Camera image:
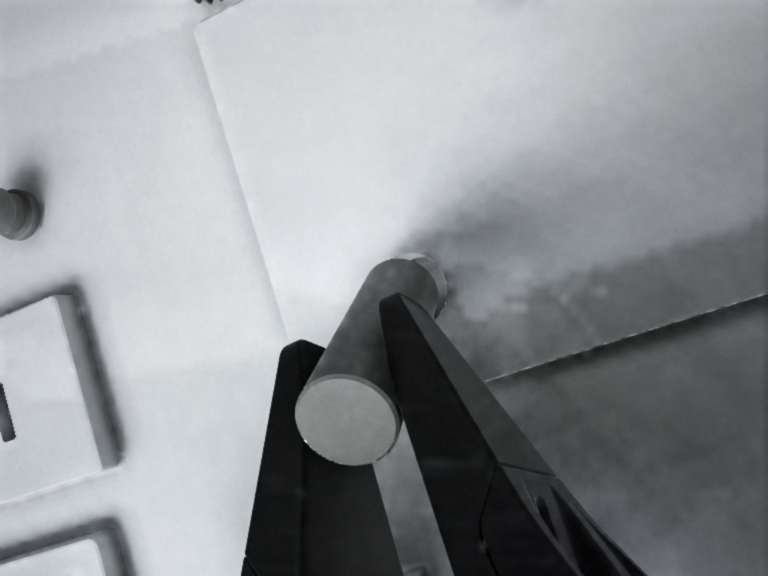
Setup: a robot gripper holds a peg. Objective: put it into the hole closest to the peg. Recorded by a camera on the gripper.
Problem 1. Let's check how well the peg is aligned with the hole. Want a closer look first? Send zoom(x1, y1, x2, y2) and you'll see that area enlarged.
zoom(180, 140, 520, 480)
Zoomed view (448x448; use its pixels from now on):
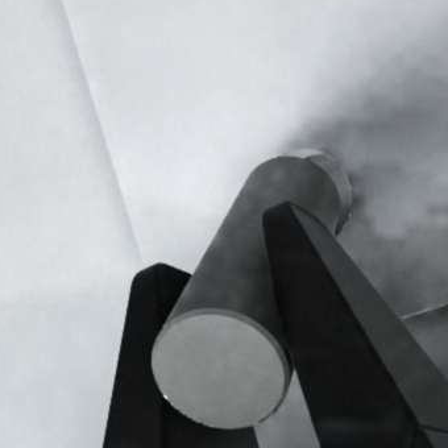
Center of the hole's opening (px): (303,198)
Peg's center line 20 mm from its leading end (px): (267,256)
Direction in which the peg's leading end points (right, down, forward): [0.19, -0.38, 0.90]
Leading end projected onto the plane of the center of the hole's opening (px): (302,202)
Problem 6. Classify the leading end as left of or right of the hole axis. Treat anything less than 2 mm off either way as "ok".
ok
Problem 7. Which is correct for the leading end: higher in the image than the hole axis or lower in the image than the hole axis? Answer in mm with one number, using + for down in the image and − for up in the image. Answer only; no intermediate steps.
+1
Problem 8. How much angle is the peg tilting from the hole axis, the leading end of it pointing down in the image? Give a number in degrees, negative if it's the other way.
-24
